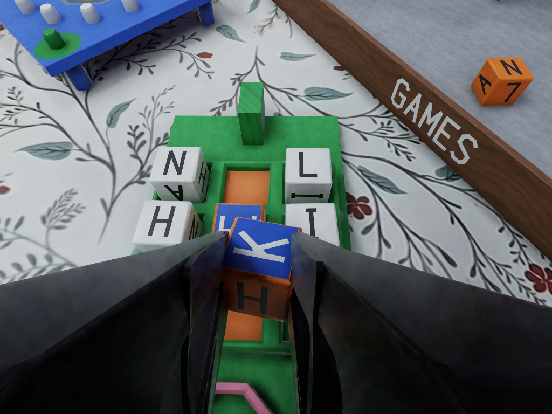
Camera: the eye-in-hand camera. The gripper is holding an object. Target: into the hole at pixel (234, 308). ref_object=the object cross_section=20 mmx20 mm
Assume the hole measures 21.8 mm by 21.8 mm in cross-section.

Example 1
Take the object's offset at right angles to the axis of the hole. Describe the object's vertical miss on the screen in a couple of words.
Too far up
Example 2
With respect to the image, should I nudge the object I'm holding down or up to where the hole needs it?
down
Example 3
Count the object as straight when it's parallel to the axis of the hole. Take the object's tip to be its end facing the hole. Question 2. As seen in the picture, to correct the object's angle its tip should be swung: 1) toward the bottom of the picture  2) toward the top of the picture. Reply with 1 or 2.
2
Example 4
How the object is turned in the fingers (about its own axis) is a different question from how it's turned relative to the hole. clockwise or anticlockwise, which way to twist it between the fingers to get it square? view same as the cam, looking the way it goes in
anticlockwise
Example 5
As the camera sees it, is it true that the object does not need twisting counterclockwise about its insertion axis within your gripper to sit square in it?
No
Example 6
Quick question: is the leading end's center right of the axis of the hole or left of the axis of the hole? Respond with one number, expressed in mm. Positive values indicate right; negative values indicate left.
+11.6
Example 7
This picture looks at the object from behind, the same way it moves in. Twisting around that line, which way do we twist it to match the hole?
Counterclockwise.
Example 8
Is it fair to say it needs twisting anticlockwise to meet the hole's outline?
Yes
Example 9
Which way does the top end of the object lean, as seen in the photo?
Right
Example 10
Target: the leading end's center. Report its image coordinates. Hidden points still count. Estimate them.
(260, 287)
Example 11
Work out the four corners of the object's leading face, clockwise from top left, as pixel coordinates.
(238, 256), (296, 267), (286, 324), (218, 310)
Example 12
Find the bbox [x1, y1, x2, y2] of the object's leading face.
[218, 256, 296, 324]
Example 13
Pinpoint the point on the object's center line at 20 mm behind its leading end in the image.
(261, 245)
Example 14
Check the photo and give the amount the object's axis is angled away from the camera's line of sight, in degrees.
32°
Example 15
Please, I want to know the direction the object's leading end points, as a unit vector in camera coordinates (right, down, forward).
[-0.05, 0.73, 0.68]
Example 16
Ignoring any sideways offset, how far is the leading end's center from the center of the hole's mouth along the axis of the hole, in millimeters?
Unclear from nearly end-on: roughly 16 to 29 mm. A side view would help.
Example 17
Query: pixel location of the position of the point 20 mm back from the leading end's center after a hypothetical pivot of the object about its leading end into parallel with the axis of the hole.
(255, 265)
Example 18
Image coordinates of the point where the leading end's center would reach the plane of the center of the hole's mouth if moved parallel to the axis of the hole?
(264, 306)
